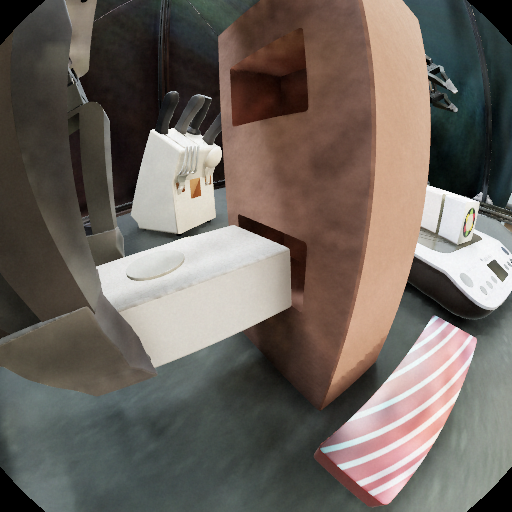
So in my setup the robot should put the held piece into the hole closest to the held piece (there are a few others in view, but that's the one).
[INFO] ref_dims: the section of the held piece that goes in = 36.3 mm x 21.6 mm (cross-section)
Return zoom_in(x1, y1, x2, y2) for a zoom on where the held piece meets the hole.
zoom_in(60, 120, 340, 400)
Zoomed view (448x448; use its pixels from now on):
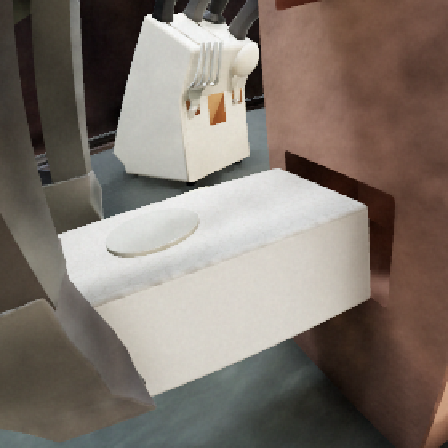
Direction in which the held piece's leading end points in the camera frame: [0.84, -0.29, 0.45]

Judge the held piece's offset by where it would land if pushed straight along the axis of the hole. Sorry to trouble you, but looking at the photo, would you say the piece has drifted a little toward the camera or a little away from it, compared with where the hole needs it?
away

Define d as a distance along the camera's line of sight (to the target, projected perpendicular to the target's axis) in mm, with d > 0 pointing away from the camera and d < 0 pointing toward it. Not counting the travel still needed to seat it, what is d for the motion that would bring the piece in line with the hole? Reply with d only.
-2.7

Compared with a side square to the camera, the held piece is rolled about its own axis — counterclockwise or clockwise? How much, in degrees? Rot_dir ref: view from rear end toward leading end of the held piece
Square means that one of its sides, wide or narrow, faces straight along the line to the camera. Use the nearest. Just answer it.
Clockwise, 29°
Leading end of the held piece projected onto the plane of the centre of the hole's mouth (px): (325, 224)

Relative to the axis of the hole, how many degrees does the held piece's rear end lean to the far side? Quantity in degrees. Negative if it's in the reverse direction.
+1

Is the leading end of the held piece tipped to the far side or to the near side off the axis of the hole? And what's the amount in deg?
Near side, 1°
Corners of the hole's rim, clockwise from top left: (284, 149), (395, 197), (387, 309), (290, 235)

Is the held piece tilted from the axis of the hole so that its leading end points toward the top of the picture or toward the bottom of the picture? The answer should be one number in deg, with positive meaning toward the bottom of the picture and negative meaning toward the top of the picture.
-1
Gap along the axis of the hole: 1.3 mm
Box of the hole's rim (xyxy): [284, 149, 395, 309]
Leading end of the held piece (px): (320, 225)
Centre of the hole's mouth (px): (330, 221)
